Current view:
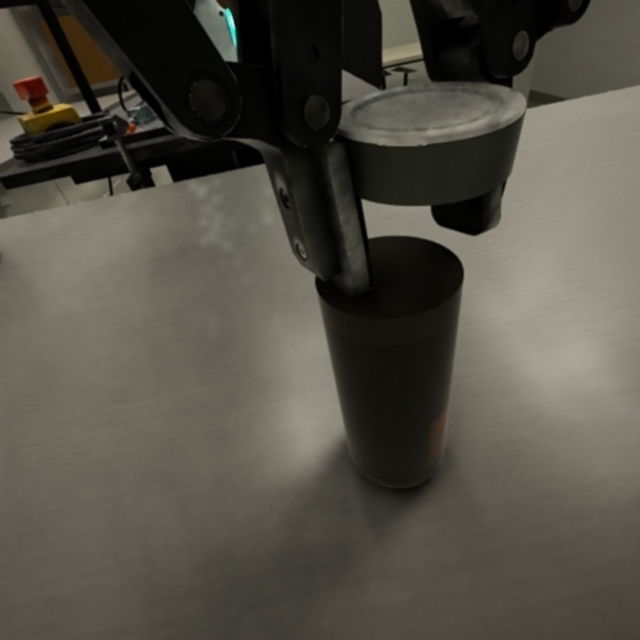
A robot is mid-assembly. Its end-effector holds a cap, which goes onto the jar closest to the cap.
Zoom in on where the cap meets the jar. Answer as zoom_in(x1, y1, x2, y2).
zoom_in(230, 0, 590, 360)
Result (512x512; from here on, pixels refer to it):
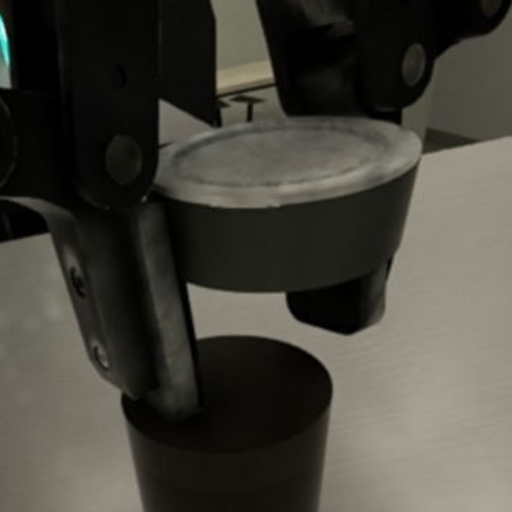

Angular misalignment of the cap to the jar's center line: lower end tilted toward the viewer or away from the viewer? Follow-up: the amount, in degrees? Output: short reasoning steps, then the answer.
Lower end at (269, 236)
10 mm back along its center line: (273, 171)
If it were straight, that would be at (270, 171)
The difference has a component of 0.8 px toward the viewer
At about 1.65 px/mm, that's 0.8 / 1.65 = 0.5 mm
Its back end leans asin(0.5 / 10) = 3° that way, so its lower end points away from the viewer
Answer: 3° away

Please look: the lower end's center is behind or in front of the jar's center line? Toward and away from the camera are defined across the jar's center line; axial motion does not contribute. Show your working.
Lower end at (269, 236), jar at (222, 385)
Gap along the axis ≈ 25.2 mm
Pushed straight on, it lands at (267, 364)
Its miss has a component of 18.6 px away from the viewer
Scale that way ≈ 2.75 px/mm
Offset = 18.6 / 2.75 = 6.8 mm
Answer: behind

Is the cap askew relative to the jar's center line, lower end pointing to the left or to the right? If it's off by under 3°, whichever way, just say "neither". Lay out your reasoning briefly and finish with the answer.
Lower end at (269, 236)
10 mm back along its center line: (273, 171)
If it were straight, that would be at (270, 171)
The difference has a component of 2.4 px to the right
At about 6.67 px/mm, that's 2.4 / 6.67 = 0.4 mm
Its back end leans asin(0.4 / 10) = 2° that way, so its lower end points to the left
Answer: neither

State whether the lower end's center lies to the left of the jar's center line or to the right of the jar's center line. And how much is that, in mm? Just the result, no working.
8.8 mm right

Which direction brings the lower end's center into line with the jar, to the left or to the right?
left
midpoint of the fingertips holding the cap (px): (255, 369)
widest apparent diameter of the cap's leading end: 250 px
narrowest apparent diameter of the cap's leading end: 98 px
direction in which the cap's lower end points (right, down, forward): [0.13, 0.72, 0.68]
